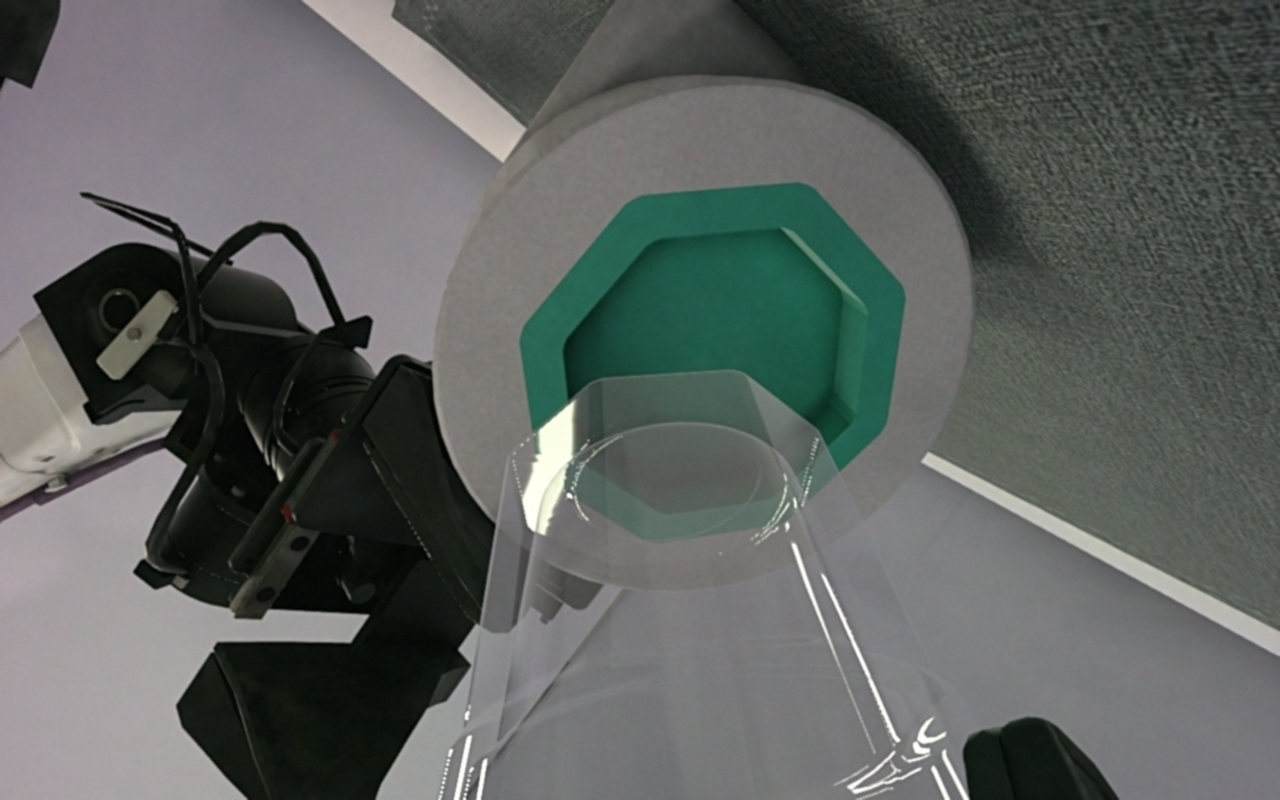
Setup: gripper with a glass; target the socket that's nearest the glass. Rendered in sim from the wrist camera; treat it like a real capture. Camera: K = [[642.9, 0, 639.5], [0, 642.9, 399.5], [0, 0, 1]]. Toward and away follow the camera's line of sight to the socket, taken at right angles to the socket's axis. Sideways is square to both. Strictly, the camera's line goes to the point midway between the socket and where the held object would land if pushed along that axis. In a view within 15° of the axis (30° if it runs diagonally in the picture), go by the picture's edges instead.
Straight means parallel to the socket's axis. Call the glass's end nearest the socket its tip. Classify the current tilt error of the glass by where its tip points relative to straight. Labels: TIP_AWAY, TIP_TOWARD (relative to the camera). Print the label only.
TIP_TOWARD
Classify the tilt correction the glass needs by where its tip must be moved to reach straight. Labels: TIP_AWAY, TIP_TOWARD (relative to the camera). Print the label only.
TIP_AWAY
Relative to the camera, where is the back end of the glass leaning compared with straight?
Away from the camera
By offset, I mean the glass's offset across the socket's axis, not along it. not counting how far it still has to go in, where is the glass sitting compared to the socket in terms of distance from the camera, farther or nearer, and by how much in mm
farther, 6.2 mm
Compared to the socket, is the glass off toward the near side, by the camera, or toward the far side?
Toward the far side, 6.2 mm.
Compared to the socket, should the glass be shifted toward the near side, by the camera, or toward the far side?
Toward the near side, 6.2 mm.
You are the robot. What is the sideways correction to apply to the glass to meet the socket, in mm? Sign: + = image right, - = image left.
+20.1 mm
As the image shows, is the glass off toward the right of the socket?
No
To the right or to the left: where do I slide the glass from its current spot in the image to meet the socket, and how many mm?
To the right, 20.1 mm
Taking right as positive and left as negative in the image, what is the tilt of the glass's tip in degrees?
11°
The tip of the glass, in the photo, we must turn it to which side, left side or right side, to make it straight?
left
